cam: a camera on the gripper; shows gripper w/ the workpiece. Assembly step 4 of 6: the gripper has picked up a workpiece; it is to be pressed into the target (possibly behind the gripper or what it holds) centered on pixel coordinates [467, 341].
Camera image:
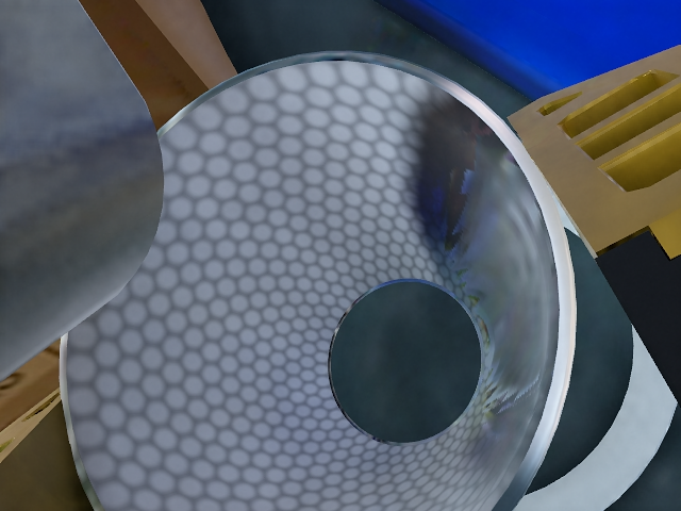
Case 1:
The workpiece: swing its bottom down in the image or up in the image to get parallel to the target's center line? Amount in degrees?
down, 8.5°
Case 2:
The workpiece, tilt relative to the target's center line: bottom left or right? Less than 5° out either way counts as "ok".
ok
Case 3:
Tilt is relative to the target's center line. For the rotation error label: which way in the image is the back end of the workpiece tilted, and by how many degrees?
Left, 3.6°
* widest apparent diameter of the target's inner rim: 324 px
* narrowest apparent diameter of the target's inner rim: 304 px
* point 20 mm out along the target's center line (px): (444, 311)
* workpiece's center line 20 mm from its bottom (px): (357, 344)
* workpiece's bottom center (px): (402, 360)
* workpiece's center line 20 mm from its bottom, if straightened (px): (363, 324)
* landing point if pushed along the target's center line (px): (455, 407)
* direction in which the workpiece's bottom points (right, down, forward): [0.43, 0.24, 0.87]
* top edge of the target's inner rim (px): (457, 199)
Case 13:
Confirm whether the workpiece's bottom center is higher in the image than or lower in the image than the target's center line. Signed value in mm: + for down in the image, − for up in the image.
14.7
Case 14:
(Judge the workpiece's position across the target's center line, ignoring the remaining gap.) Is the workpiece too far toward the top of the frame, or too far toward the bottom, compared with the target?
Too far toward the bottom
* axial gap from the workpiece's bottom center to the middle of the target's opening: 36.8 mm
